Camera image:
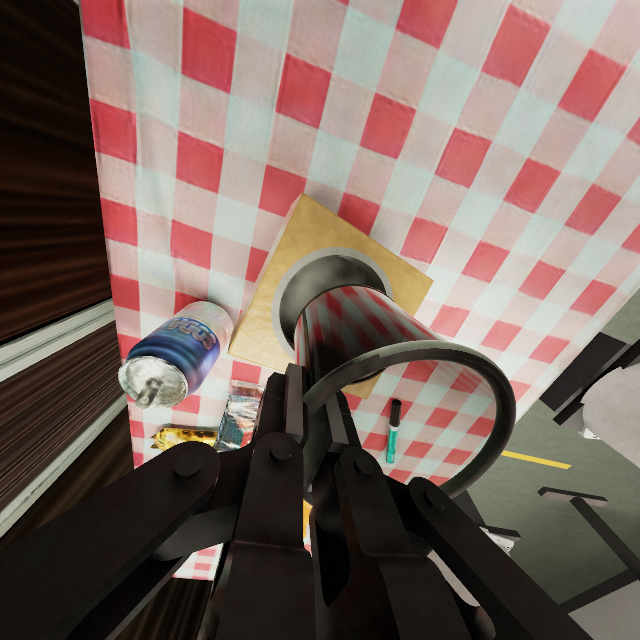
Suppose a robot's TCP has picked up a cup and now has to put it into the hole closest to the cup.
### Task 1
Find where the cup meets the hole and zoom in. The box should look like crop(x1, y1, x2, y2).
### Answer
crop(230, 210, 530, 510)
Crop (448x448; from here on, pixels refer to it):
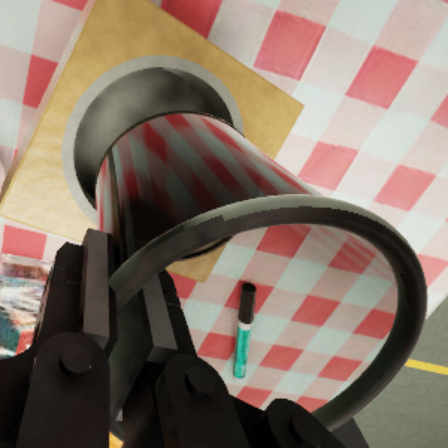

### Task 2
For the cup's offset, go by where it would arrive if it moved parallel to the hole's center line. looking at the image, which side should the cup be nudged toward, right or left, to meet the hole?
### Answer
left

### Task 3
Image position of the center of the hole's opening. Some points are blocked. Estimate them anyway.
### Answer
(159,154)

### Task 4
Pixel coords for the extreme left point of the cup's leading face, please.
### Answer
(94,191)

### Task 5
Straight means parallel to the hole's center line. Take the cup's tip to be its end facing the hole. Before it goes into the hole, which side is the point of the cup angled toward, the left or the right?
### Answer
It's angled toward the right.

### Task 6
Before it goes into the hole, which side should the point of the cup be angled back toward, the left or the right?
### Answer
It should be angled back toward the left.

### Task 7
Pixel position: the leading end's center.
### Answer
(177,189)

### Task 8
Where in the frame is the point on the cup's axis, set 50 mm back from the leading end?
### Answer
(206,249)

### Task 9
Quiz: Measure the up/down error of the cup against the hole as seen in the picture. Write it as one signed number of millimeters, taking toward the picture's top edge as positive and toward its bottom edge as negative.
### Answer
-16 mm

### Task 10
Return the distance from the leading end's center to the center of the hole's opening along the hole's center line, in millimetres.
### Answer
11 mm

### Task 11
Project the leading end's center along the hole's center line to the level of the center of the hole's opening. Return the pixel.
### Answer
(169,182)

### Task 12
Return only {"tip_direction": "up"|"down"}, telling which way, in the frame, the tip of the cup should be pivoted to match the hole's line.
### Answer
{"tip_direction": "down"}

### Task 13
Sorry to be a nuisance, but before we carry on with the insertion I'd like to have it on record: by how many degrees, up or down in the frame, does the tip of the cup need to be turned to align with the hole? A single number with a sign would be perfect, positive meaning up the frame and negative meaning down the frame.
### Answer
-7°

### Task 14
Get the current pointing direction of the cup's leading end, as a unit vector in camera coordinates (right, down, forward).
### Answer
[-0.10, -0.39, 0.92]

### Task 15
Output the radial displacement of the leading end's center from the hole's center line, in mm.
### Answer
17 mm
